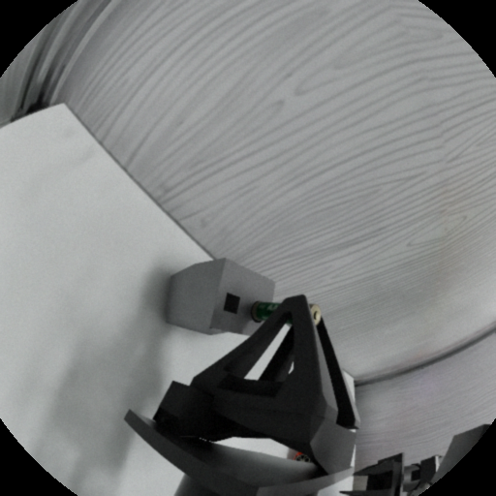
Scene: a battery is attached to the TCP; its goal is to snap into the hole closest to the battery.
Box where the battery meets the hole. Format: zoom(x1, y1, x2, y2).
zoom(180, 250, 280, 350)
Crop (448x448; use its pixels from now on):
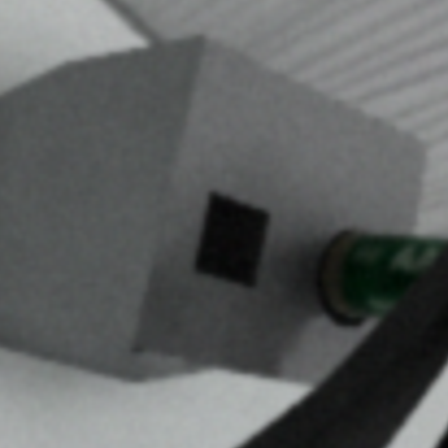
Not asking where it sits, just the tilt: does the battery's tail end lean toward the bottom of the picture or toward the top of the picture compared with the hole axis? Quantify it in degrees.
down, 1°
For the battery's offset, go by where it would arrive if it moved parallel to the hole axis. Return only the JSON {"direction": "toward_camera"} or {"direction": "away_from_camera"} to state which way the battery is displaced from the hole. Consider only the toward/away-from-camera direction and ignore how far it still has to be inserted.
{"direction": "toward_camera"}
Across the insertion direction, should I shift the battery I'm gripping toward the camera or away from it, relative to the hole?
I should shift it away from the camera.
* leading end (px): [350, 273]
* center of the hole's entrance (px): [353, 277]
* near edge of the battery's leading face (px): [319, 271]
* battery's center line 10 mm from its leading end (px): [394, 278]
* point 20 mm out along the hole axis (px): [443, 284]
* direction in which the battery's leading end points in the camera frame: [-0.66, 0.14, 0.74]
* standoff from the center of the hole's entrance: 4.7 mm
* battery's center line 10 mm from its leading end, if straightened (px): [396, 276]
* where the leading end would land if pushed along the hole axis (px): [330, 272]
